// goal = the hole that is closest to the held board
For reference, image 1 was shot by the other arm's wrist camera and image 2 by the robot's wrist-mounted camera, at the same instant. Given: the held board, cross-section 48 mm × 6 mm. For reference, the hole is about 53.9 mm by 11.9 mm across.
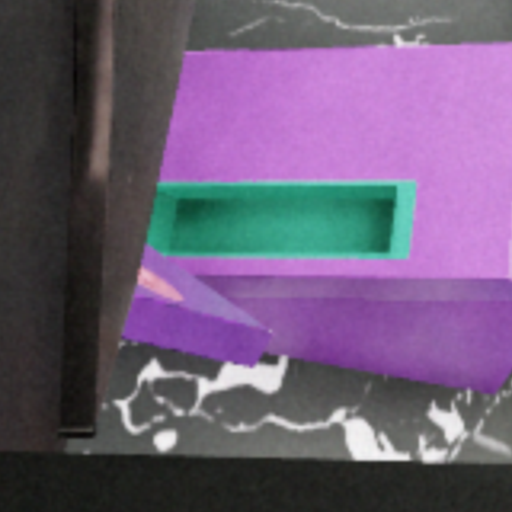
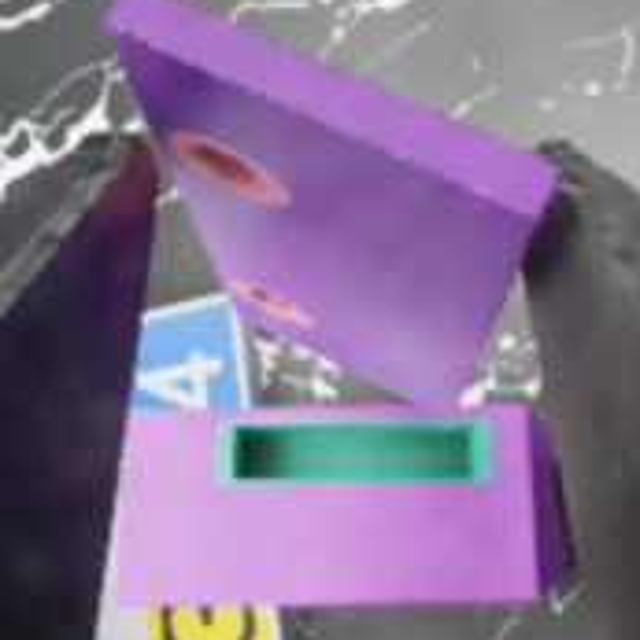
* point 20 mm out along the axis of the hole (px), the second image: (353, 439)
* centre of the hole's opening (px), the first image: (263, 219)

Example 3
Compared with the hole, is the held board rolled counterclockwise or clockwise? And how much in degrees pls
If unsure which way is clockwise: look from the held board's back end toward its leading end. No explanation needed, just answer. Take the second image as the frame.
27° clockwise

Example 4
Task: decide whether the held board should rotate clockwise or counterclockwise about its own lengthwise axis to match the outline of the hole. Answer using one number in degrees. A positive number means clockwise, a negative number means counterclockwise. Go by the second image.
-27
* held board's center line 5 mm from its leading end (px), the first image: (145, 272)
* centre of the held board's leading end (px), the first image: (160, 277)

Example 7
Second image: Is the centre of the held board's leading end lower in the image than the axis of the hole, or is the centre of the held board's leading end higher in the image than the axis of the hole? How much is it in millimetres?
15.0 mm higher

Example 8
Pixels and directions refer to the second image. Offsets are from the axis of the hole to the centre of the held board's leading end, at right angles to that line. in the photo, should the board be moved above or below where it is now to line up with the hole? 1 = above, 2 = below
2
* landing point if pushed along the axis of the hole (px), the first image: (252, 305)
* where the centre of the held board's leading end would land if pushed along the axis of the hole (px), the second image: (350, 384)
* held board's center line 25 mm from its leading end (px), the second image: (346, 326)
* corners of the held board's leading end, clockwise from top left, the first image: (74, 192), (274, 333), (254, 369), (53, 225)
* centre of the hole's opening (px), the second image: (354, 451)
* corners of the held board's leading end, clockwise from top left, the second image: (249, 290), (464, 393), (451, 420), (235, 316)
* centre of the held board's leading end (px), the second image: (348, 354)

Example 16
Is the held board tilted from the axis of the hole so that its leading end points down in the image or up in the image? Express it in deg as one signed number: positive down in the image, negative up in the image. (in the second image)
0
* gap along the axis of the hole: 35.0 mm
